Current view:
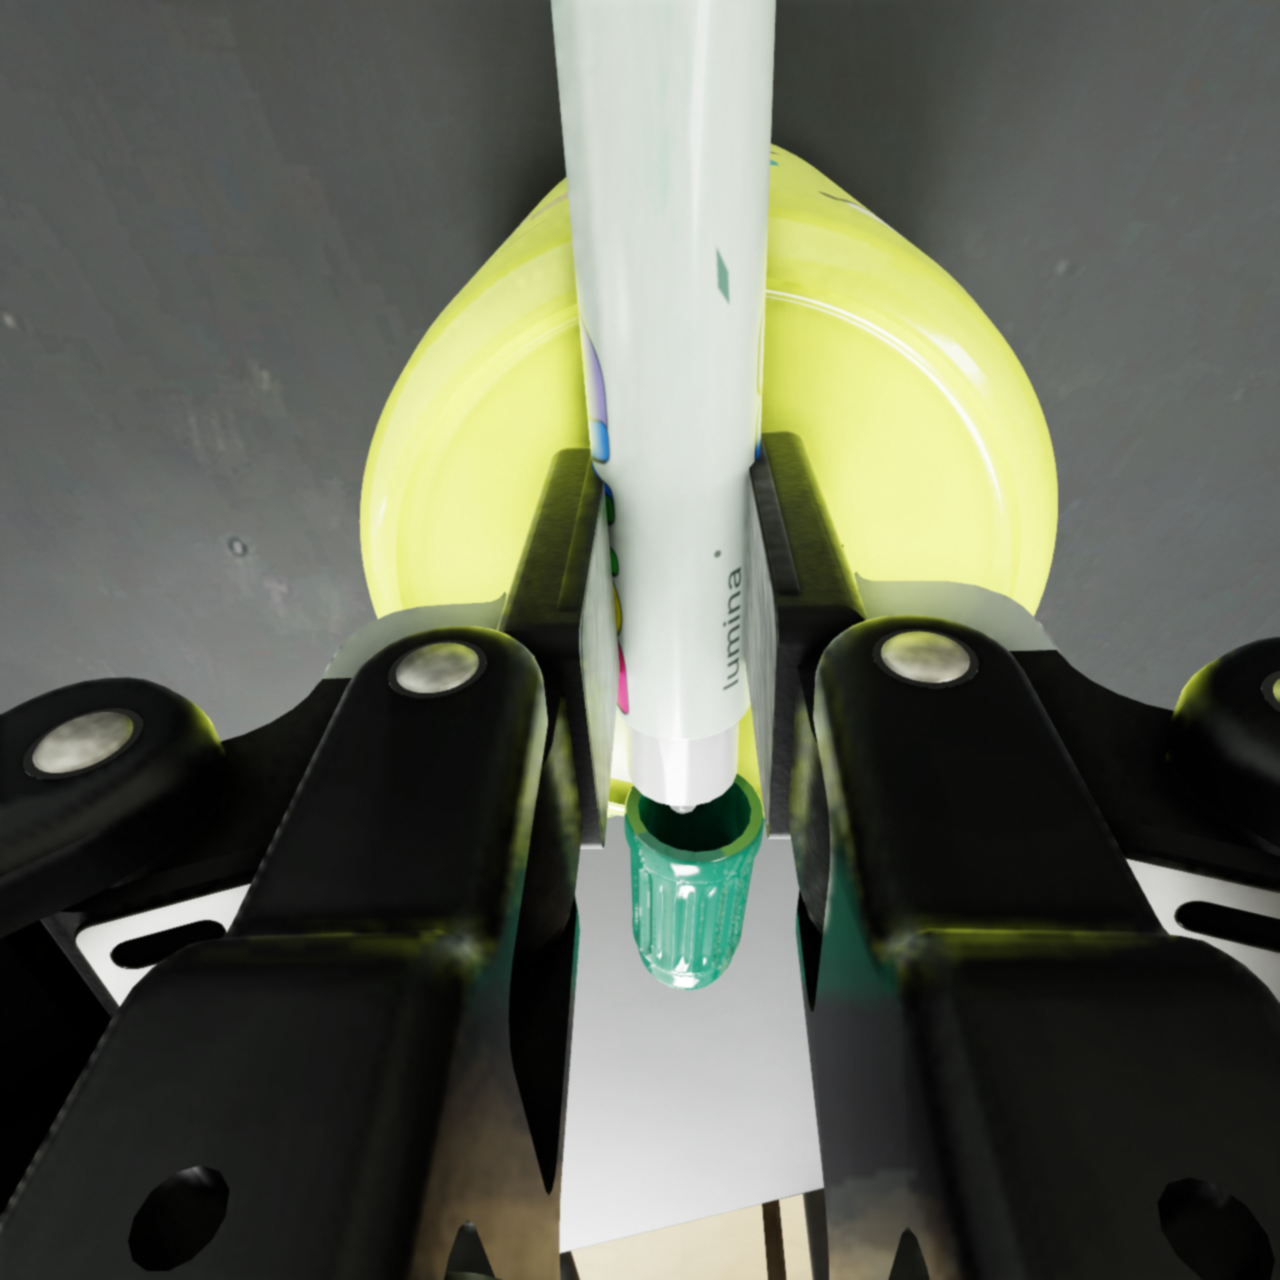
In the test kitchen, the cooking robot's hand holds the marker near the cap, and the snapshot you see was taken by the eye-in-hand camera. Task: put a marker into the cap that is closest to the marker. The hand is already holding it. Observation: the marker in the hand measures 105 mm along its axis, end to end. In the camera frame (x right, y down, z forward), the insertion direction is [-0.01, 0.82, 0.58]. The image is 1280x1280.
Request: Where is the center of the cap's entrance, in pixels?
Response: (694, 807)
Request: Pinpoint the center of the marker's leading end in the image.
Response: (683, 808)
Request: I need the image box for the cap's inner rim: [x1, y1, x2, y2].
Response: [638, 768, 750, 850]
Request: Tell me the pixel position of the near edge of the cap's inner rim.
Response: (692, 851)
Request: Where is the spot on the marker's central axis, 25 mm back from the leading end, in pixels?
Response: (678, 653)
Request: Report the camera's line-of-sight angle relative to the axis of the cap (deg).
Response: 44
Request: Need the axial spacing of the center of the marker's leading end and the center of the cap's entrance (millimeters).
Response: 1.5
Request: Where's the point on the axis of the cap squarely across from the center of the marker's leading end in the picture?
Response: (695, 799)
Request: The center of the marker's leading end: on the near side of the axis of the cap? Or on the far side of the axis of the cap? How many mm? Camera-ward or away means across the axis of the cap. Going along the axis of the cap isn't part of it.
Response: 1.7 mm to the near side
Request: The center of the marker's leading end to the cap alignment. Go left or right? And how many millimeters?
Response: 1.4 mm right
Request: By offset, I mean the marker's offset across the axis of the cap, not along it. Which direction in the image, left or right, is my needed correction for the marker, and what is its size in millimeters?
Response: Right, 1.4 mm
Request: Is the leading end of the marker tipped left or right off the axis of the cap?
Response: Right
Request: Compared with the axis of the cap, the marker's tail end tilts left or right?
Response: Left
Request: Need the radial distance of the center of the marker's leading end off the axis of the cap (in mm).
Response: 2.3
